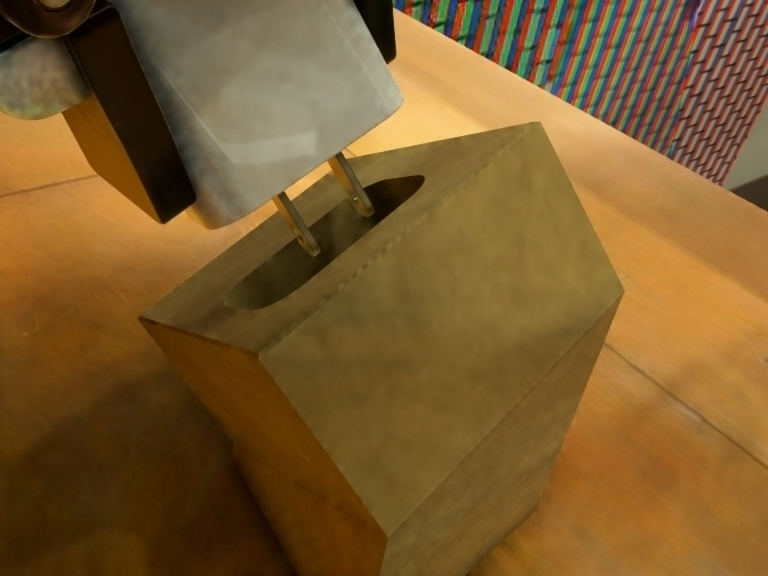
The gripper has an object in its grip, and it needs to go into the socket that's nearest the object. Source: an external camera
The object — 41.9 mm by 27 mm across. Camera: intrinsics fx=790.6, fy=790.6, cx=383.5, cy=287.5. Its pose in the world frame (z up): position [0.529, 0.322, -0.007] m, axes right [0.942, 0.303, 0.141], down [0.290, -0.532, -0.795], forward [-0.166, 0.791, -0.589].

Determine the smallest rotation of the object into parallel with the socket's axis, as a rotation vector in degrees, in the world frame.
[-2, -3, -1]
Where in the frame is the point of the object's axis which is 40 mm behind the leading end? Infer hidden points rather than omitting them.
(222, 38)
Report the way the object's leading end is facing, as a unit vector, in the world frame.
[0.61, 0.04, -0.79]
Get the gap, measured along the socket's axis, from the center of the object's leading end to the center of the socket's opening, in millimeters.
0.4 mm
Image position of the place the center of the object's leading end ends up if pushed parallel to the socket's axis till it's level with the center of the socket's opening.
(342, 235)
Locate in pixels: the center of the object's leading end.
(341, 233)
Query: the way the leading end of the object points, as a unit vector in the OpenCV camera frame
[0.47, 0.79, 0.40]
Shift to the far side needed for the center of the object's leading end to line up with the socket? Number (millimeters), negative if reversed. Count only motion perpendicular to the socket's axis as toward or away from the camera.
5.3
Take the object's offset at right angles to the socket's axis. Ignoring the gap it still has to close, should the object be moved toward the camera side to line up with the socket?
No
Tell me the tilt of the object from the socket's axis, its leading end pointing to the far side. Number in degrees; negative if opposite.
3.4
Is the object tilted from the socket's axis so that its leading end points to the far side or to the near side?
Far side
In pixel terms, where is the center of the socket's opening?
(323, 239)
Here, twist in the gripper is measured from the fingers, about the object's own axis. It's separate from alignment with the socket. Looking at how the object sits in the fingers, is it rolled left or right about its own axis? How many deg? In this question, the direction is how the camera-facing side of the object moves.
Left, 9.4°
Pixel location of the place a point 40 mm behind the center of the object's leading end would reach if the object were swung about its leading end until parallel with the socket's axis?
(219, 40)
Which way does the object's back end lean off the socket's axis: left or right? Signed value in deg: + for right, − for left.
1.0
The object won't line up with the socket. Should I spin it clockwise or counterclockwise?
Spin it 9.3° counterclockwise.
